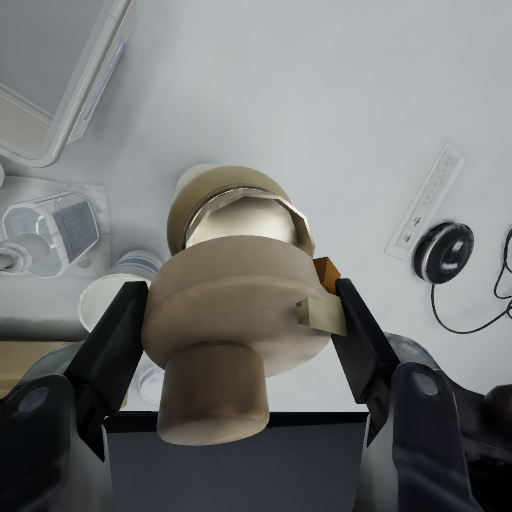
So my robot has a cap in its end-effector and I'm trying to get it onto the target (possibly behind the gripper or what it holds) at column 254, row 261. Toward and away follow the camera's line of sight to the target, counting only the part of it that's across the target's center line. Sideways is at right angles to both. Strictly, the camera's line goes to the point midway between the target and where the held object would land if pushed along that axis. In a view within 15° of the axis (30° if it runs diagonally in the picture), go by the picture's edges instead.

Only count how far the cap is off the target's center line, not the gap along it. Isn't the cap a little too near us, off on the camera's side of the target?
No
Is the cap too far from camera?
Yes
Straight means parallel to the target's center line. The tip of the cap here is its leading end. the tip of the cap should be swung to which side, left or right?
left
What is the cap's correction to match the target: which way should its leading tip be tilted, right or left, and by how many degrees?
Left, 16 degrees
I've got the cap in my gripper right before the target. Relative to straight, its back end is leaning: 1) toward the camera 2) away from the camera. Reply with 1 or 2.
2
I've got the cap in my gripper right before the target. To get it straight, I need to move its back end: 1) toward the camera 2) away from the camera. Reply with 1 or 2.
1
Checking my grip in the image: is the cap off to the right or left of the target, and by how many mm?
Left, 15 mm
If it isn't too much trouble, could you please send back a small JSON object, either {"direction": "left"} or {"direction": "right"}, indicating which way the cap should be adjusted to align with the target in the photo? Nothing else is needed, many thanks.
{"direction": "right"}
